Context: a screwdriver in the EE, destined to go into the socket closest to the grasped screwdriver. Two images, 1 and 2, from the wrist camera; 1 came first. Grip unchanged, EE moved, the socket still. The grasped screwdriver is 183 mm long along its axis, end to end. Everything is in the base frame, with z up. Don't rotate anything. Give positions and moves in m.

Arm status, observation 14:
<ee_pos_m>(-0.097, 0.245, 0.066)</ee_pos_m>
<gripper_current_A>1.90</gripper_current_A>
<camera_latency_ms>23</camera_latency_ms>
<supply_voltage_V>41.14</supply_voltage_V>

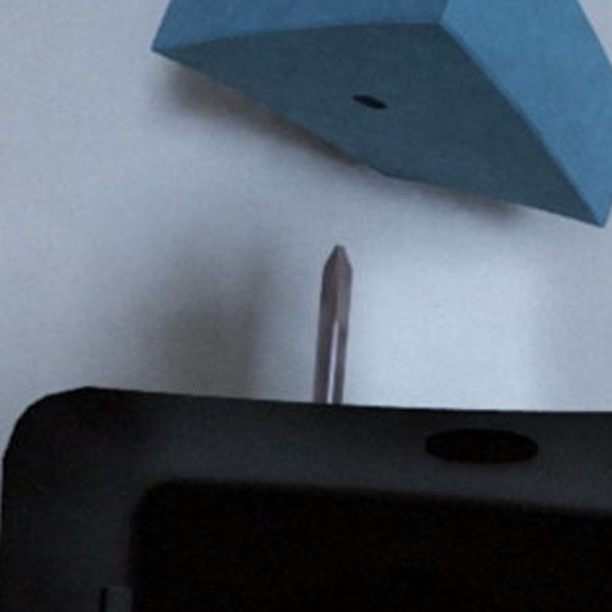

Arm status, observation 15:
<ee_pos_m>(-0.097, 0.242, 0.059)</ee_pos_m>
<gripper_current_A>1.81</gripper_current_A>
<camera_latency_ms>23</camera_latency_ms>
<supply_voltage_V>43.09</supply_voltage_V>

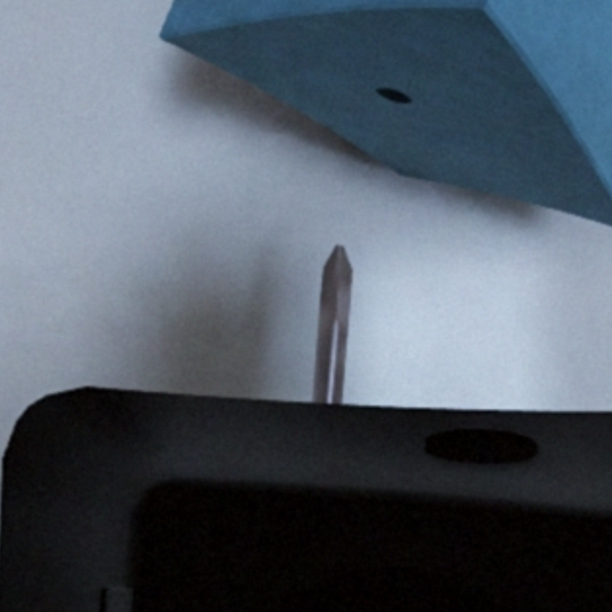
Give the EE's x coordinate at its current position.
-0.097 m
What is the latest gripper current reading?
1.81 A
